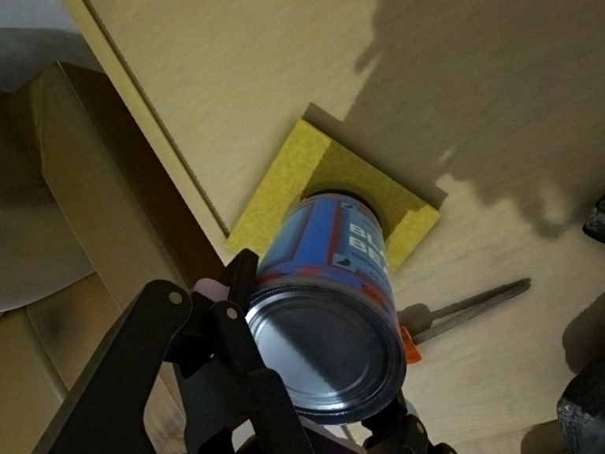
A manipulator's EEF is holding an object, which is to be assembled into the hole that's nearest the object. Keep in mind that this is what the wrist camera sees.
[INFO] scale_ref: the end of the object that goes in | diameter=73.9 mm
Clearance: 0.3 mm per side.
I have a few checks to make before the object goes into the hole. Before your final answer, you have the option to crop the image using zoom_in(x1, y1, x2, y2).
zoom_in(190, 110, 450, 370)
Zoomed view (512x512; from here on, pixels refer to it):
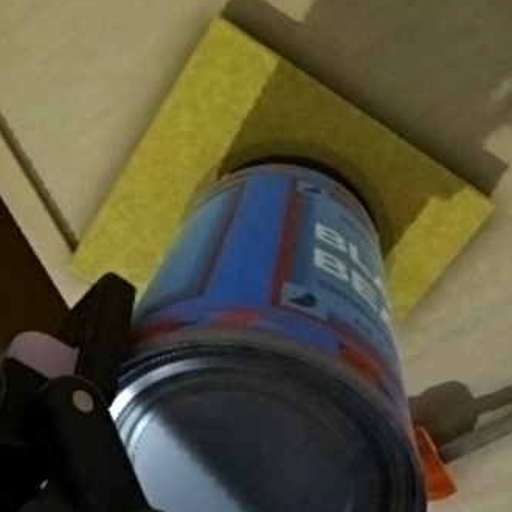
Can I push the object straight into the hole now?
Not yet. Tilt the object's tail end 5° to the left and 9° toward the viewer, pivoting on its leading end. Then guide it straight in.
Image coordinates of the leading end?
[277, 259]
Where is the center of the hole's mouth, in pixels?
[283, 247]
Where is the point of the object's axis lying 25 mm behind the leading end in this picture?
[272, 291]
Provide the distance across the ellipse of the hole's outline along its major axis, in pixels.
186
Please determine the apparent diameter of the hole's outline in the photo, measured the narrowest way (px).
178
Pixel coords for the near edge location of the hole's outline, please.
[317, 160]
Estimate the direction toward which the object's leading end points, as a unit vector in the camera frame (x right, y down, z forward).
[0.16, -0.38, 0.91]
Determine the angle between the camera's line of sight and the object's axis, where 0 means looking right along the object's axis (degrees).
26
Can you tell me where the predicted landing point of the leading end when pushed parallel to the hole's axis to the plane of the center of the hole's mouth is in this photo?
[283, 246]
